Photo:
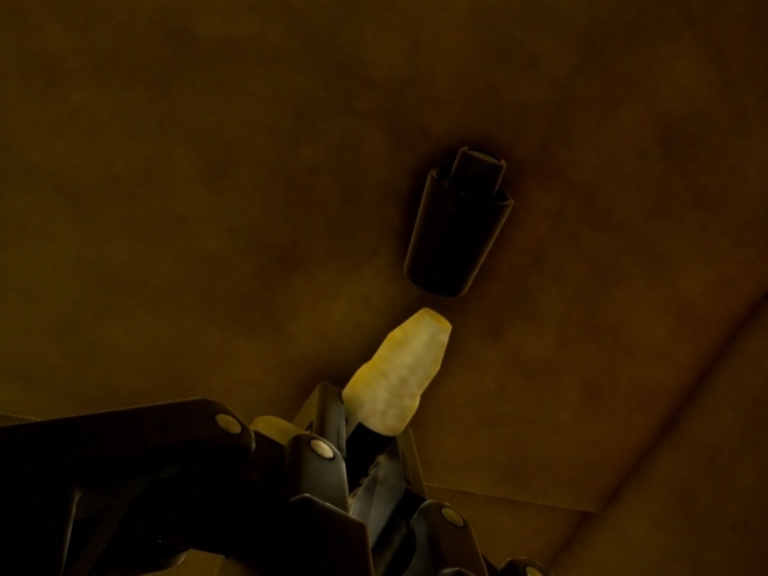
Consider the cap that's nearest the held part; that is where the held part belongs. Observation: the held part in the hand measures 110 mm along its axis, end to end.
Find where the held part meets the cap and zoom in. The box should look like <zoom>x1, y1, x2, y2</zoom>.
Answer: <zoom>260, 260, 560, 560</zoom>
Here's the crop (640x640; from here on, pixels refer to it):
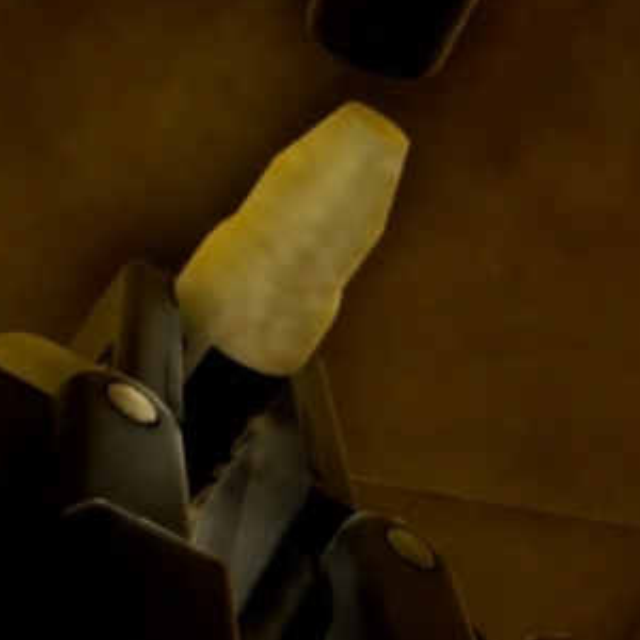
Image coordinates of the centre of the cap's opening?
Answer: (373, 40)
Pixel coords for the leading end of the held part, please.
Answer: (378, 123)
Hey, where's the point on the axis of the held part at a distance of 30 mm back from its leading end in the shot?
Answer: (232, 332)
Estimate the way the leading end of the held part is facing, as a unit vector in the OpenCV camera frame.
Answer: [0.53, -0.81, -0.25]
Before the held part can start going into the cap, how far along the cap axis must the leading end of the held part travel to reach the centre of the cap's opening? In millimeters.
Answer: 8 mm
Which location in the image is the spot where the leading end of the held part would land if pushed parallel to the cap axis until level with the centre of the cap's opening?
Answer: (403, 63)
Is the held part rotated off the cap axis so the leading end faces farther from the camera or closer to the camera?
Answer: Farther
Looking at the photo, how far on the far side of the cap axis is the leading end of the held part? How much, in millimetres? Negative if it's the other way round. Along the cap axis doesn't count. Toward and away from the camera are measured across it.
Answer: -3
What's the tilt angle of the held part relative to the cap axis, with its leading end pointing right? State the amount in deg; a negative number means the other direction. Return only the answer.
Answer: 12
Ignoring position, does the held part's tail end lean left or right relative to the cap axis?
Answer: Left
